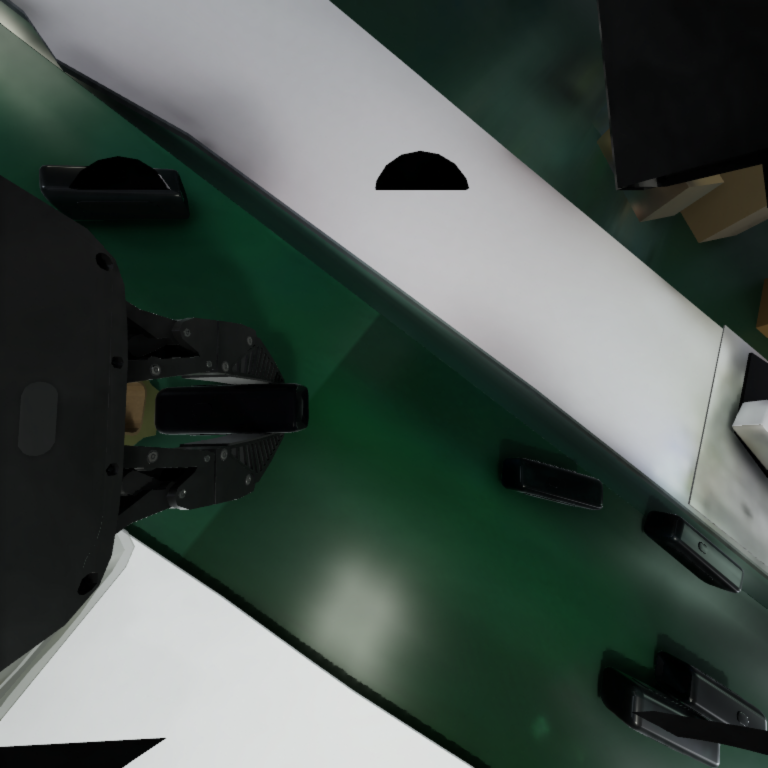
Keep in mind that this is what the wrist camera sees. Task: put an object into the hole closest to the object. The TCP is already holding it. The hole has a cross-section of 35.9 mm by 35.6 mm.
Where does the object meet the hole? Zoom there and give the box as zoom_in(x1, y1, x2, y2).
zoom_in(60, 260, 350, 550)
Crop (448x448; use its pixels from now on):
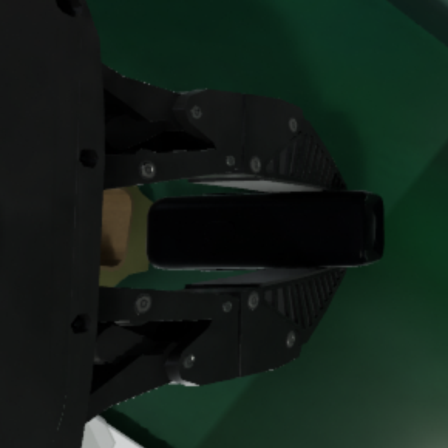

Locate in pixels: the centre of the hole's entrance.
(104, 224)

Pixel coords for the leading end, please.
(172, 232)

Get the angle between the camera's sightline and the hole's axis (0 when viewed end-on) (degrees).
61.5°

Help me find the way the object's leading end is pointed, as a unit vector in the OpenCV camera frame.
[-1.00, 0.03, 0.09]

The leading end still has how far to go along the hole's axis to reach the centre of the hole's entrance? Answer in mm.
26 mm

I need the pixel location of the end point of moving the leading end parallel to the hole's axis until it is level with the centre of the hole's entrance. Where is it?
(104, 233)

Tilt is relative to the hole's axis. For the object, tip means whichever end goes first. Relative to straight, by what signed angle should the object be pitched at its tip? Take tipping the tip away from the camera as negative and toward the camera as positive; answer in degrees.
+19.9°

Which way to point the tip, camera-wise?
Toward the camera.

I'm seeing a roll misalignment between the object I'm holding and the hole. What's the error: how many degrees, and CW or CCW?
9.6° CCW

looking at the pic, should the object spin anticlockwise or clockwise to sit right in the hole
clockwise

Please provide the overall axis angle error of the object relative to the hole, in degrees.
19.9°
